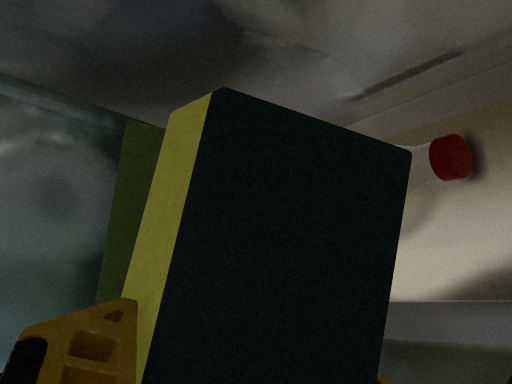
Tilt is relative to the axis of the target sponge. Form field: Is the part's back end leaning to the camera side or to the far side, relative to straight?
The back end leans 10° to the camera side.
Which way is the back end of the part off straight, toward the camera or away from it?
Toward the camera, by 10°.
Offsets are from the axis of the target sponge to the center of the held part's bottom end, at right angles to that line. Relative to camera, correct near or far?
Far
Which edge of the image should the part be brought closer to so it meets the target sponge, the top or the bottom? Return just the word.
top
